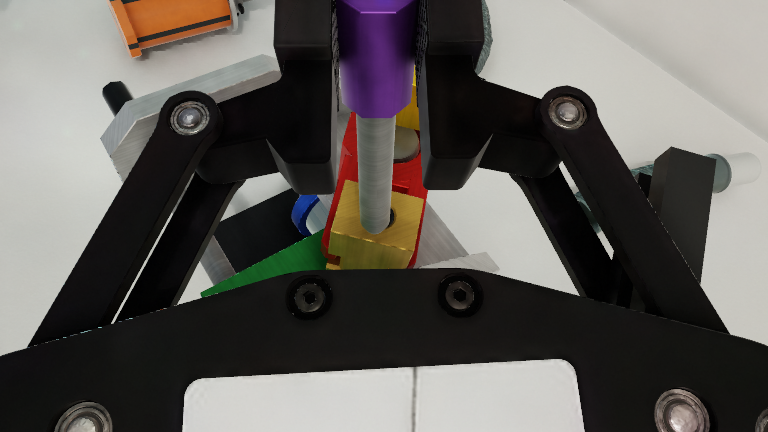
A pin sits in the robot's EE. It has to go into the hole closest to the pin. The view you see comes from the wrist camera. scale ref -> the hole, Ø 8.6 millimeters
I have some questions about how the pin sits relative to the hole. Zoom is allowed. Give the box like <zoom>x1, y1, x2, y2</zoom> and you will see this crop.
<zoom>300, 160, 440, 300</zoom>
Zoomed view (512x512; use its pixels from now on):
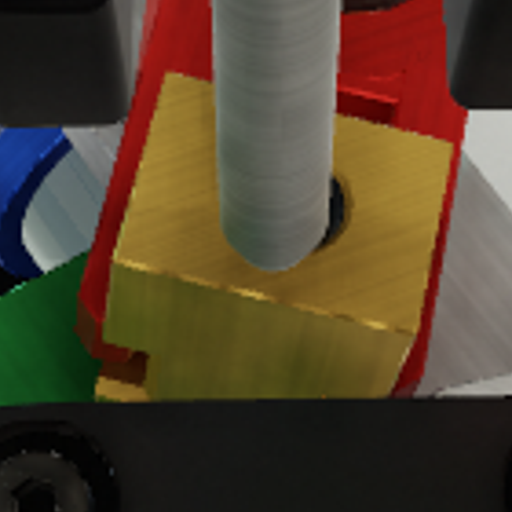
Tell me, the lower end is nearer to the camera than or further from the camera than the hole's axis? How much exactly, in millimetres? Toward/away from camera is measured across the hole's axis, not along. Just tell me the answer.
6.2 mm nearer
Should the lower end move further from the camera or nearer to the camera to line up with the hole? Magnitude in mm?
6.2 mm further
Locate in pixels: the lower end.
[273, 242]
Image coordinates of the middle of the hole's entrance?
[288, 200]
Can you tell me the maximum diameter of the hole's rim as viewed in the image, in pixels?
112
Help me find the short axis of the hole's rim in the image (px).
96
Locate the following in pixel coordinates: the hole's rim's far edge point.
[301, 153]
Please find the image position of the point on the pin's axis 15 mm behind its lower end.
[274, 136]
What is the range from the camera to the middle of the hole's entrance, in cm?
15.4 cm
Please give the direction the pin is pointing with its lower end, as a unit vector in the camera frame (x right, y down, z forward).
[-0.02, 0.51, 0.86]
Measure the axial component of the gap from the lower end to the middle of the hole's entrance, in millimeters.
3.8
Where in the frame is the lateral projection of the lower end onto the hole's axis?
[295, 175]
